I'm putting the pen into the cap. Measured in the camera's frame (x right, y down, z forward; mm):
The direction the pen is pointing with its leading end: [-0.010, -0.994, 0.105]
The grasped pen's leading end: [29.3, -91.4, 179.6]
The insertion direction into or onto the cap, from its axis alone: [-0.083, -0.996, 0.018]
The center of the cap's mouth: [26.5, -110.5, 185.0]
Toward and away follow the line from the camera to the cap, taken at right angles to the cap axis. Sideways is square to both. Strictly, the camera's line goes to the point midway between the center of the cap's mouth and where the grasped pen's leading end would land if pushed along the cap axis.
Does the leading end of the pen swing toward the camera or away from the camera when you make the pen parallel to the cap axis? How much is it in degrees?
toward, 5.7°
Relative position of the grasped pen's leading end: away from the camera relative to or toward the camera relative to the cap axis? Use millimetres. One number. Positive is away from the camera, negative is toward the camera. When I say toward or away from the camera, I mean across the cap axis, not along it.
-4.8
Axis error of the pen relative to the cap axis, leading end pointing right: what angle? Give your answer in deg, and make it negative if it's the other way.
3.1
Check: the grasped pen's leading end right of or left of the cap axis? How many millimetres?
right, 2.2 mm
